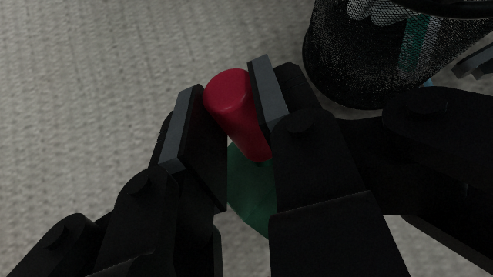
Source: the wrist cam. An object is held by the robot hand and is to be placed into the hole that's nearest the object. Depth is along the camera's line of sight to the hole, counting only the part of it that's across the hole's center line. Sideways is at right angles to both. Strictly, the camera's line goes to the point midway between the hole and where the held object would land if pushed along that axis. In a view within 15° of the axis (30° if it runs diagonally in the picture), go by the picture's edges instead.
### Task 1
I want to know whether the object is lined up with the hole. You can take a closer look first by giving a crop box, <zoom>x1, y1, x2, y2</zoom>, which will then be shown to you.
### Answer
<zoom>190, 70, 330, 210</zoom>
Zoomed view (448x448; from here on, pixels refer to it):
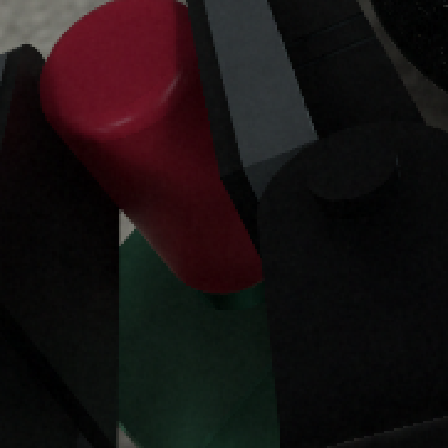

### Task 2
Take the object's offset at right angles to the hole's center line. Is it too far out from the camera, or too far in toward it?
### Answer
Too far in toward the camera, 1.6 mm.

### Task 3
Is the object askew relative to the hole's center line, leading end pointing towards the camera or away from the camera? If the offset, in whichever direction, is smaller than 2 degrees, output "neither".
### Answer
Away

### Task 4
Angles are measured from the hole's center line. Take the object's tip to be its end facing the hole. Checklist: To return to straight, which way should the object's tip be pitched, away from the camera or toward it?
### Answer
The tip should be pitched 14° toward the camera.

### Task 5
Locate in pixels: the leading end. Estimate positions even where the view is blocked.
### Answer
(233, 235)

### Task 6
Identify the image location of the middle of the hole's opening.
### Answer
(251, 250)

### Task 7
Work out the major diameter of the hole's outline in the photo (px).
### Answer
142

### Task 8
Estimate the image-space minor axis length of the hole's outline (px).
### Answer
93

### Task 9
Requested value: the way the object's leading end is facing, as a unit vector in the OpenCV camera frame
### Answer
[0.38, 0.51, 0.78]

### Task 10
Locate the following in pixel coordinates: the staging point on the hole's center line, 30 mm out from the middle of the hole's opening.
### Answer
(114, 96)

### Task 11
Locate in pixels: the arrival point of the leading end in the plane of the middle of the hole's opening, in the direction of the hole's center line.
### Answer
(254, 258)

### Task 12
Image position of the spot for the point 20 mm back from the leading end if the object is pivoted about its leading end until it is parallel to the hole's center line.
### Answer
(142, 132)
